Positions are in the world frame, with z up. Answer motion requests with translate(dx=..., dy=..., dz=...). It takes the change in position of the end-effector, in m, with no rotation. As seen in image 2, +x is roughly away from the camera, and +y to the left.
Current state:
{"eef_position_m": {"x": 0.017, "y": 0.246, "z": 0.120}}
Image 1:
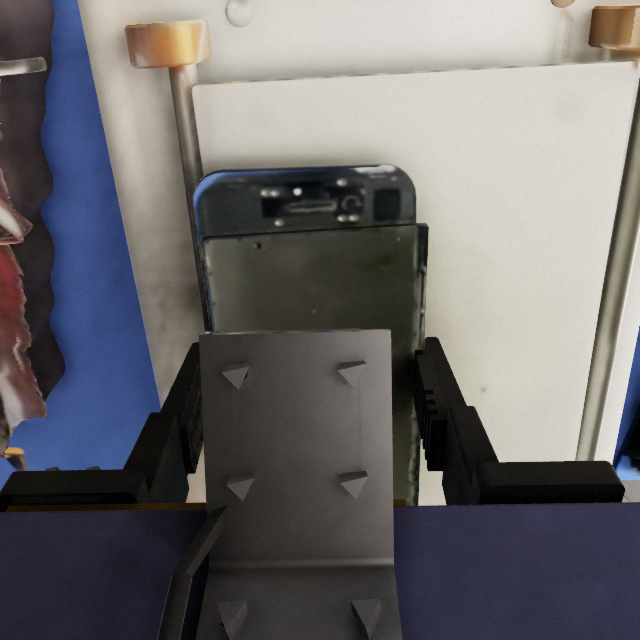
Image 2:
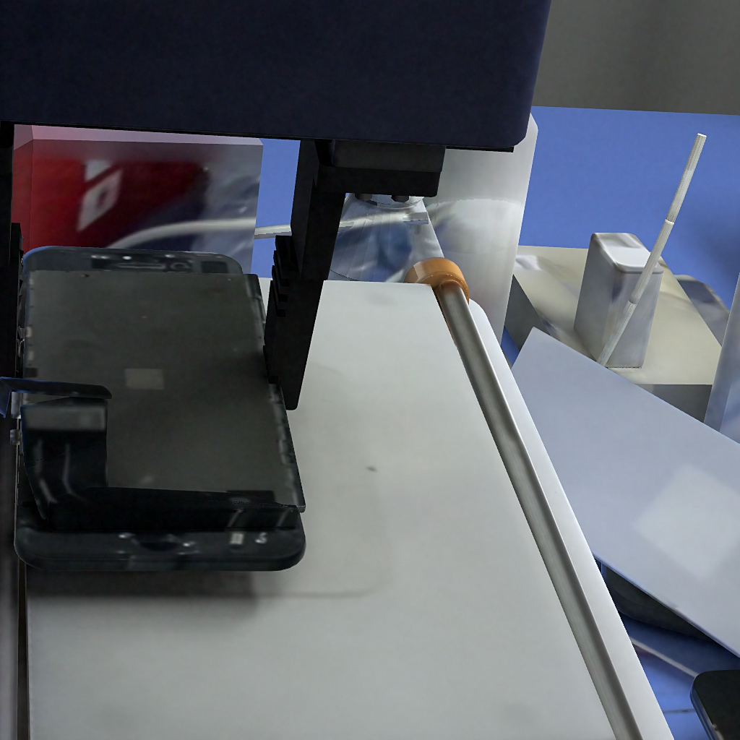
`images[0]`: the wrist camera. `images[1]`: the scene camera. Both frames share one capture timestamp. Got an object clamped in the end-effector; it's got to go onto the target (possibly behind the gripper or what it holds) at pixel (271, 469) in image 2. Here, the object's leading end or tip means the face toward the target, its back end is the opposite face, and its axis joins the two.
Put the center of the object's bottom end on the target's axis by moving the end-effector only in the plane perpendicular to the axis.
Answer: translate(dx=-0.010, dy=-0.030, dz=0.000)
